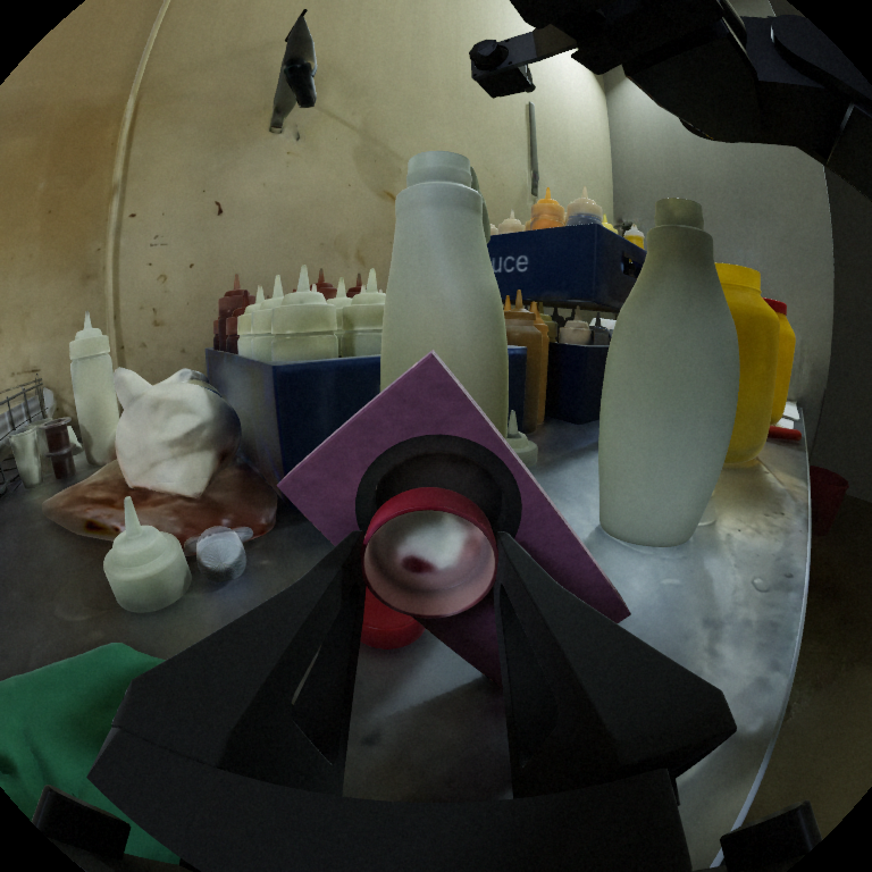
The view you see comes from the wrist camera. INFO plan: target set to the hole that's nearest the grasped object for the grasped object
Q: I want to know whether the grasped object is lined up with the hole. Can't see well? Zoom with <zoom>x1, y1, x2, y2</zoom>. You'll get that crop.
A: <zoom>330, 410, 580, 660</zoom>
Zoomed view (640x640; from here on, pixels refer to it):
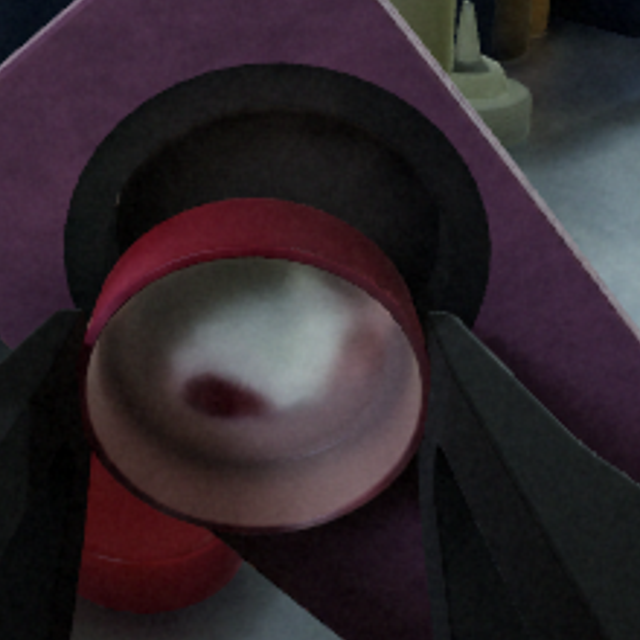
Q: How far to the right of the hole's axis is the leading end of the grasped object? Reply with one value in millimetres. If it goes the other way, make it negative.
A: -2.0
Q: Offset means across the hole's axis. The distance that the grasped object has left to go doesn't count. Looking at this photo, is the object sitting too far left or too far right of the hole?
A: It's sitting too far left.
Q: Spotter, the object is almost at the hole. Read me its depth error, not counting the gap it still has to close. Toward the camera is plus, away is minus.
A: -9.1 mm
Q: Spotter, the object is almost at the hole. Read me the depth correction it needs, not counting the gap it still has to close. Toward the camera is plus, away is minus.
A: +9.1 mm
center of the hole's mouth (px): (276, 269)
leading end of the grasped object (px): (255, 335)
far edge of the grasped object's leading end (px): (249, 457)
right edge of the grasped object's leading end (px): (411, 340)
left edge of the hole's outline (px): (103, 258)
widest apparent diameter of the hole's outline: 345 px
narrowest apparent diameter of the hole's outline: 301 px
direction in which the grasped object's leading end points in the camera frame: [0.00, -0.28, 0.96]
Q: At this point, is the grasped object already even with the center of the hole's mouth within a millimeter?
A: yes
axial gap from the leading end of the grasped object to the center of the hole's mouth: 0.2 mm
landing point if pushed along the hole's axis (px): (255, 334)
